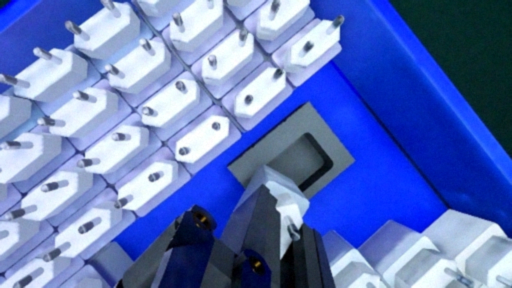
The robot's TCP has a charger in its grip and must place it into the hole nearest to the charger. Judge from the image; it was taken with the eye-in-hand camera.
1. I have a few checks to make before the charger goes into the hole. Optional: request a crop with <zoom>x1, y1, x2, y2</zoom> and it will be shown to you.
<zoom>120, 38, 370, 288</zoom>
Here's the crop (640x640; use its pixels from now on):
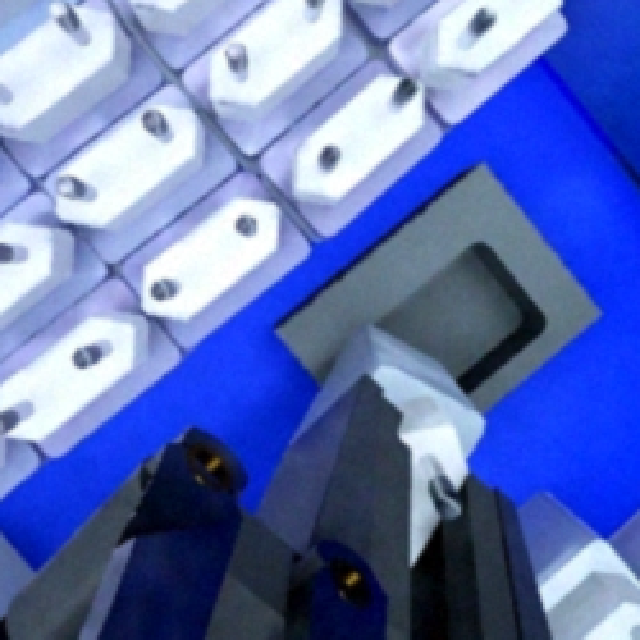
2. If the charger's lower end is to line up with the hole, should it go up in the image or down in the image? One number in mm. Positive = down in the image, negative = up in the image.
-18.2
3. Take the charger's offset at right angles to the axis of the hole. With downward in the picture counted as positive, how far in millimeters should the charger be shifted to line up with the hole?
-18.2 mm
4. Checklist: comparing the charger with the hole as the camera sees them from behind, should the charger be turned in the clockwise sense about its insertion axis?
Yes
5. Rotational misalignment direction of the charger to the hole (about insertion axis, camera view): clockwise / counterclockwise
counterclockwise
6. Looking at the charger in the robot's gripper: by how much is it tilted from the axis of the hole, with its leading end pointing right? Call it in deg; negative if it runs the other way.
1
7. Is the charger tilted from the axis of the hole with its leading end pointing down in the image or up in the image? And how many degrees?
Up, 7°
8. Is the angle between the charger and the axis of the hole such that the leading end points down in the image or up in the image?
Up
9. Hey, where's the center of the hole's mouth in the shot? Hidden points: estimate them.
(453, 333)
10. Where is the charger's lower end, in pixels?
(366, 409)
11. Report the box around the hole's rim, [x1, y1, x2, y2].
[353, 236, 552, 430]
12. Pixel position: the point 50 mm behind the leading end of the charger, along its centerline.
(392, 488)
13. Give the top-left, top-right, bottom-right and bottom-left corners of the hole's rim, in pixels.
(353, 341), (481, 236), (552, 325), (425, 430)
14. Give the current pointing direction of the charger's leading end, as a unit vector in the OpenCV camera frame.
[-0.07, -0.13, 0.99]
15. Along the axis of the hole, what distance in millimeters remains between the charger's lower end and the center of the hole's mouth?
Unclear when looking along the axis: roughly 0 to 6 mm. A side view would settle it.
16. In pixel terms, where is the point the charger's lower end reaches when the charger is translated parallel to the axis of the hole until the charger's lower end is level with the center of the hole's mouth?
(365, 407)
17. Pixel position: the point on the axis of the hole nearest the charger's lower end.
(456, 334)
